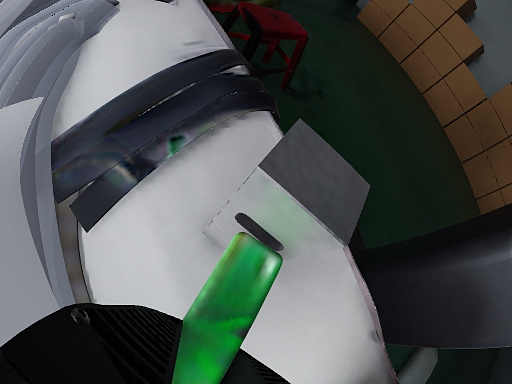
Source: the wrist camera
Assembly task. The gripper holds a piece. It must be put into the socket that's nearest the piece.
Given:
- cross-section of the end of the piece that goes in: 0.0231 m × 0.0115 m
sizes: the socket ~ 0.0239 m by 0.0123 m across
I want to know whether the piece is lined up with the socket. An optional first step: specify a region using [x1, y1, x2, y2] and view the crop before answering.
[100, 104, 380, 384]
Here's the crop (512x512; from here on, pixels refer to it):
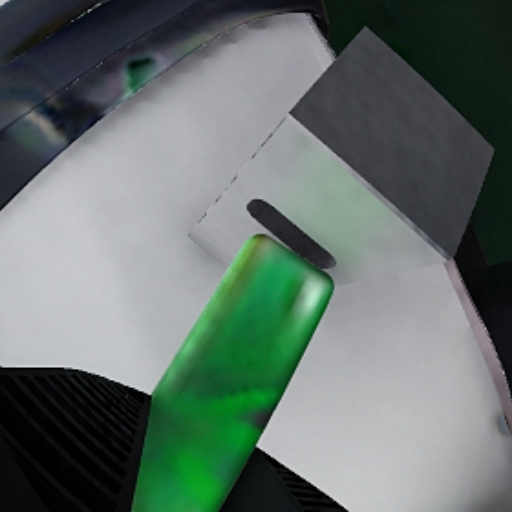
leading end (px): (294, 257)
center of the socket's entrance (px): (290, 235)
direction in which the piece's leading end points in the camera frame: [0.45, -0.69, 0.56]
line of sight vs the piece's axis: 67 degrees
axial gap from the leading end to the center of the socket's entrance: 2.2 mm
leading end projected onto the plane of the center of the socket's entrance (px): (299, 249)
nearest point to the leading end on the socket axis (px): (285, 243)

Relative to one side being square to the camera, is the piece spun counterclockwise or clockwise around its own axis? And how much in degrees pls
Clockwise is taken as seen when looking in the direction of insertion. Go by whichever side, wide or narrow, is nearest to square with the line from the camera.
9 degrees clockwise

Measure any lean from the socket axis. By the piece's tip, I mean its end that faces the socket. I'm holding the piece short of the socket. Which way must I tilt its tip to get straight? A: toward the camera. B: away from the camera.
A

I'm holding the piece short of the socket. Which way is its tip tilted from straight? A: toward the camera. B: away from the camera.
B

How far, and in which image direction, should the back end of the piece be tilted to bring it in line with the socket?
5° to the left

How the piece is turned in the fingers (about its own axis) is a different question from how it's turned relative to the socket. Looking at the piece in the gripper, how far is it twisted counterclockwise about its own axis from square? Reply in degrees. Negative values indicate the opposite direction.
7

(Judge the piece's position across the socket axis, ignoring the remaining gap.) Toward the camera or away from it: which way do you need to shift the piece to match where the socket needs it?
Toward

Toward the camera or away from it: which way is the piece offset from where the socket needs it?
Away
